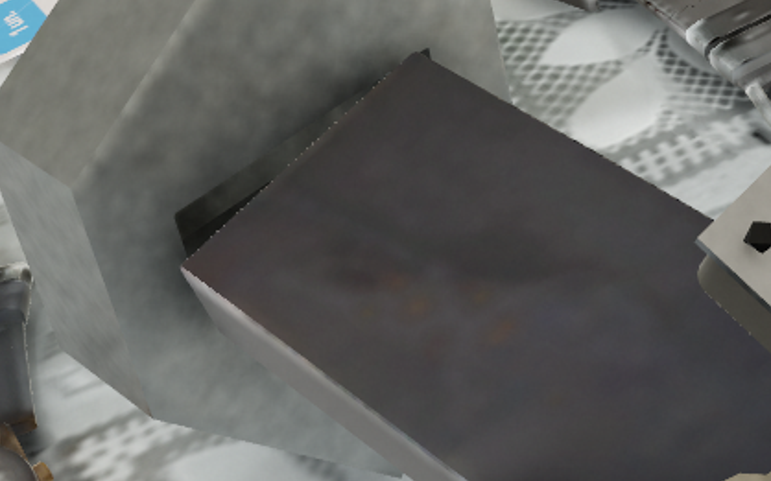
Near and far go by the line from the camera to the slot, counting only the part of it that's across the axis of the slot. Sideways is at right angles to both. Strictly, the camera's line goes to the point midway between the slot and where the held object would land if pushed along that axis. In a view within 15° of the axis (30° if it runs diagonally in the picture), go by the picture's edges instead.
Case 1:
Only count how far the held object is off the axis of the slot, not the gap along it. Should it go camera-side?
No.
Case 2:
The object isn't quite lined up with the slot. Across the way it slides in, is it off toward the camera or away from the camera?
toward
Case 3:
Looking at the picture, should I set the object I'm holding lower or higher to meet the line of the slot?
higher
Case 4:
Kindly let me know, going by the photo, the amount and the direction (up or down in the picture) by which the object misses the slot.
Down, 2.9 mm
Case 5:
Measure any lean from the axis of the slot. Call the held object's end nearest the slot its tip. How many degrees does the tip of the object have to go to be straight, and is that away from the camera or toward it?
4°, away from the camera
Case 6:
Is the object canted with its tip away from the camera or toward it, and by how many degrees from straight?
Tip toward the camera, 4°
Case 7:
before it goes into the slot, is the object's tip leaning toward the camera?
yes
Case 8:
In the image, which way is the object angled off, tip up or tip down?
Tip up
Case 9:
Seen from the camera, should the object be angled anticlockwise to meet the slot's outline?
No
